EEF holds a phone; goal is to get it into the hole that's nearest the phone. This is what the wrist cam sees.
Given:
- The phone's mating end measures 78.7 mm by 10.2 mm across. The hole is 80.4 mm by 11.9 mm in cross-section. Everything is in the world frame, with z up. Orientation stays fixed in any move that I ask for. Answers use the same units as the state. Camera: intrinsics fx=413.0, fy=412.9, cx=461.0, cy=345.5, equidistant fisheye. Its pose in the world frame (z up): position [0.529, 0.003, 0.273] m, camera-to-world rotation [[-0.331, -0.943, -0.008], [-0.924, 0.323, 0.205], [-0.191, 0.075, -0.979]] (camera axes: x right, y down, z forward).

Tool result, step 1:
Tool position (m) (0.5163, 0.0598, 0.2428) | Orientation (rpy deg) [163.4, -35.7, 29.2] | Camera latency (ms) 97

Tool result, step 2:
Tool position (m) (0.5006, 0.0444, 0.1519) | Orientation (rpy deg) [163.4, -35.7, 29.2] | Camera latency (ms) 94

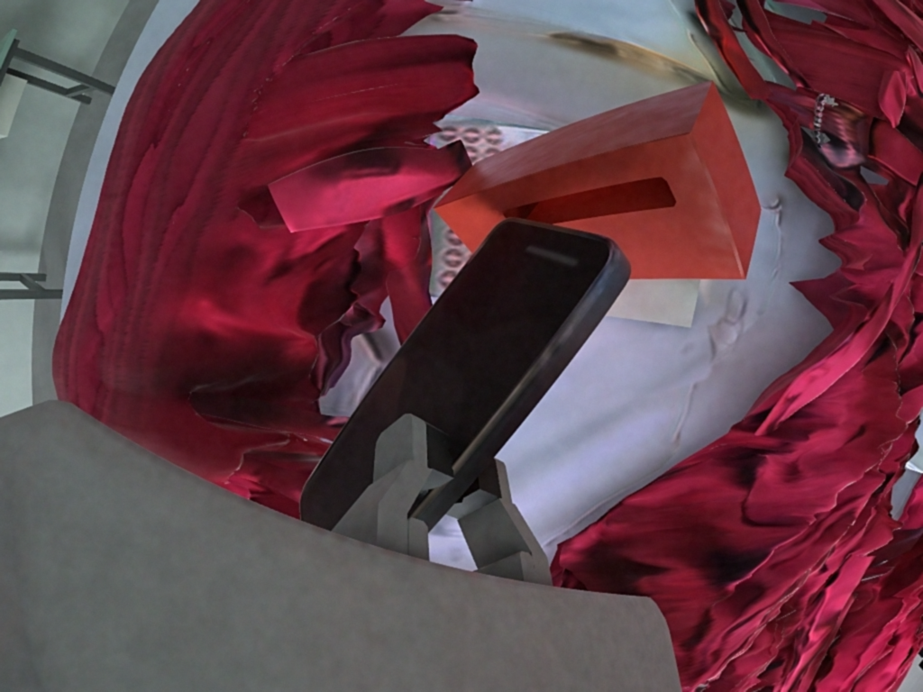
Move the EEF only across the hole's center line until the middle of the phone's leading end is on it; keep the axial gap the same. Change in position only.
(0.0000, 0.0001, -0.0002)
